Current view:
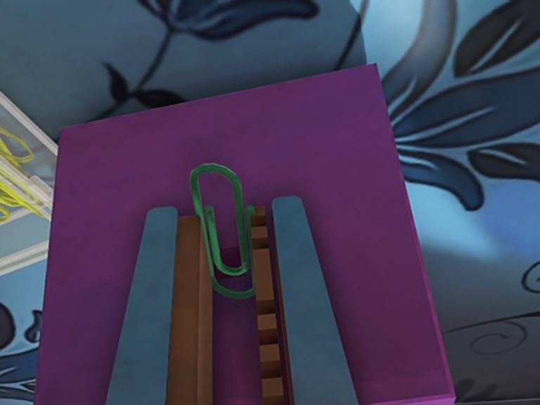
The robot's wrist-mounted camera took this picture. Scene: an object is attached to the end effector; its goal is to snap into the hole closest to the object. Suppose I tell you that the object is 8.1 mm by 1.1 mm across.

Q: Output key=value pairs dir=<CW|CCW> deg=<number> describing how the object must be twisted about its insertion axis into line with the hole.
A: dir=CCW deg=14

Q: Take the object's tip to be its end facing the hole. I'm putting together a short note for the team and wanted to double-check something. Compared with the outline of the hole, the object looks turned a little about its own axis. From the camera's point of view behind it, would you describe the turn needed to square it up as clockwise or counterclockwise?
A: Counterclockwise

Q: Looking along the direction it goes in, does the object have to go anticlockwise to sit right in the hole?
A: Yes

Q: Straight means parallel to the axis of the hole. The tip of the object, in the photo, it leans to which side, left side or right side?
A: left

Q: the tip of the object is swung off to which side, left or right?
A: left

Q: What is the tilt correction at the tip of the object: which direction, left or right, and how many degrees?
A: Right, 9°

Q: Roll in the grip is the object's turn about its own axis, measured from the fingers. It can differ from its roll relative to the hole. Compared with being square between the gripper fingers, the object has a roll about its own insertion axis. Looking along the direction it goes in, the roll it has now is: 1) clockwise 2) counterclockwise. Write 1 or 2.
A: 1

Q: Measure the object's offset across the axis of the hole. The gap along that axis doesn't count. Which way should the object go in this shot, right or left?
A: It should go left.

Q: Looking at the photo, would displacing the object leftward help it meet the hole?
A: Yes

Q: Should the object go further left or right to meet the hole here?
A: left

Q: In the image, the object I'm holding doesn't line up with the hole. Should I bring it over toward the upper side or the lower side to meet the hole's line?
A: upper

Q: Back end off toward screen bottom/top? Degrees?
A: Toward screen top, 13°

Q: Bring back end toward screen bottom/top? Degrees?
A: Toward screen bottom, 13°

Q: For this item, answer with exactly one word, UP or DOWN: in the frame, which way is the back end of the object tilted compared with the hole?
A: UP
